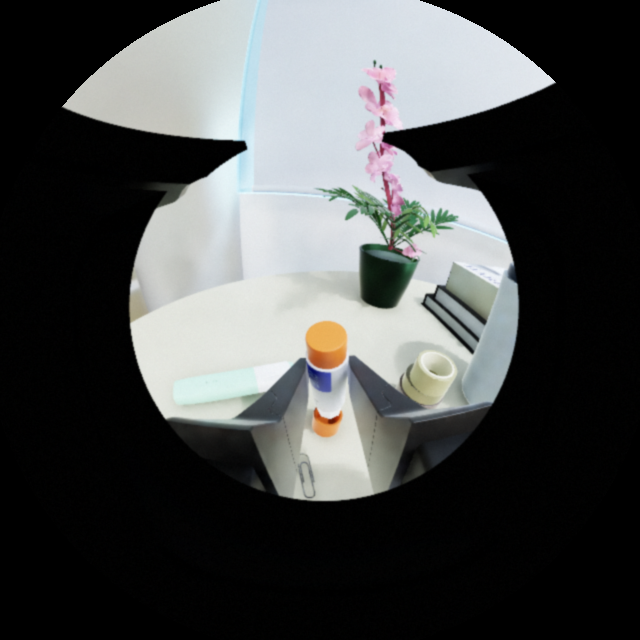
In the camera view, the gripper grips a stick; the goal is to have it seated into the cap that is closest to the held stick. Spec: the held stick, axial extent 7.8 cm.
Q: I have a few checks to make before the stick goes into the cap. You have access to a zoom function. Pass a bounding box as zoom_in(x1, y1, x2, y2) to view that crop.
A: zoom_in(270, 320, 400, 450)
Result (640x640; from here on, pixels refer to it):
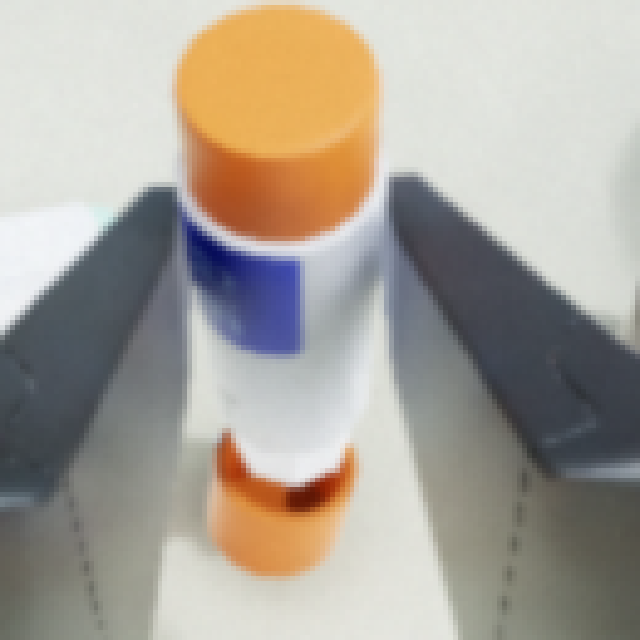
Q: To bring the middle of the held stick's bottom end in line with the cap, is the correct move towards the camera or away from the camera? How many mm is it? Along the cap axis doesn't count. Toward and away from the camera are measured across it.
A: away, 0.2 mm
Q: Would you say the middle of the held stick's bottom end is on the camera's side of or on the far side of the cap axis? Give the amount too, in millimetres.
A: camera's side, 0.2 mm
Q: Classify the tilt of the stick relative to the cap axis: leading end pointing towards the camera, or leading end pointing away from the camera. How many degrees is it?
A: away, 13 degrees
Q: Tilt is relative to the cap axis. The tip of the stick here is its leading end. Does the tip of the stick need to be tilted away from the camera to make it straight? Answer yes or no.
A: no
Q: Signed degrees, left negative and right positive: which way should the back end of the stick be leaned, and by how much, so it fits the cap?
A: +5°
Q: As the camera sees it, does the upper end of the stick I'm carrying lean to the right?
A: No
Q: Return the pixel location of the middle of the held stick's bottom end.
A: [292, 433]
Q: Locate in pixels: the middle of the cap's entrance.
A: [286, 462]
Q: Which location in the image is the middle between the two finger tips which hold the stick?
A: [271, 224]
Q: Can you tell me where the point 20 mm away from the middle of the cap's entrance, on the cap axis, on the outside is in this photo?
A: [303, 382]
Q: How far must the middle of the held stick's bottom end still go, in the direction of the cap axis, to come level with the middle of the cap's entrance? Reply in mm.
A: 8.0 mm
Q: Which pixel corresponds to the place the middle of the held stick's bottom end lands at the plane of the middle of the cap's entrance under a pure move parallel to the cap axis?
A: [286, 463]
